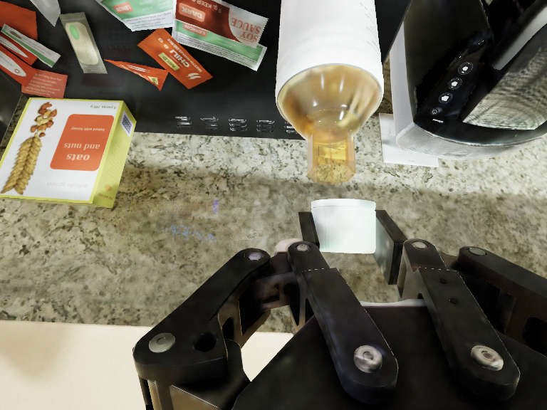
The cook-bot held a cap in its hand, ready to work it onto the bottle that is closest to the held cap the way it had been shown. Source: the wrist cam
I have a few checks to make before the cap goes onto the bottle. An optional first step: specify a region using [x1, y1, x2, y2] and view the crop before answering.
[240, 100, 430, 290]
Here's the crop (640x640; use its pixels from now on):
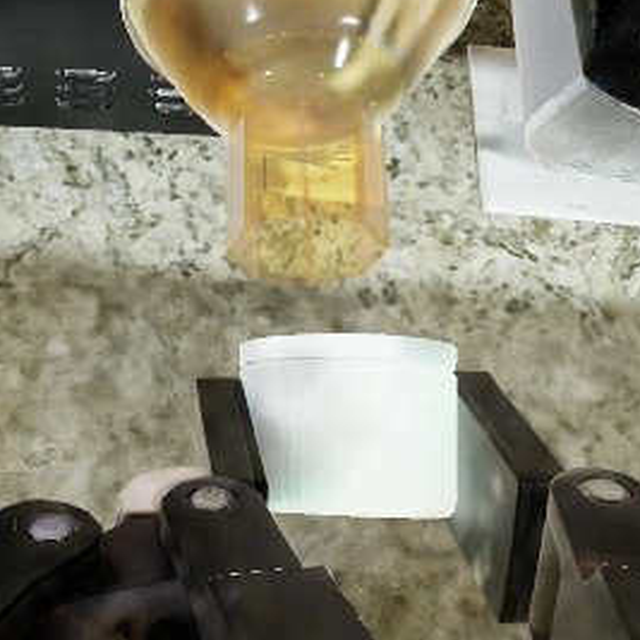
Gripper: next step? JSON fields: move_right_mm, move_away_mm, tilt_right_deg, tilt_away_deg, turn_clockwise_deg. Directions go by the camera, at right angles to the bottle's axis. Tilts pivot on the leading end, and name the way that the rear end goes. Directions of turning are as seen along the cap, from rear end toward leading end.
{"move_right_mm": -5.3, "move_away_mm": 7.7, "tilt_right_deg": 3, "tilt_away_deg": -16, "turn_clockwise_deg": 0}
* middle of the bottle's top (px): (306, 251)
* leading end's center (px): (345, 347)
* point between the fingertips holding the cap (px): (331, 429)
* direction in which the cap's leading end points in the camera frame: [0.04, -0.99, 0.12]
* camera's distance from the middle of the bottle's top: 18.0 cm
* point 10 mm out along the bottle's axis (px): (308, 306)
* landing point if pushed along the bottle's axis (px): (339, 226)
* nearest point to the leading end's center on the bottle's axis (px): (310, 367)
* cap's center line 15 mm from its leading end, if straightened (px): (349, 442)
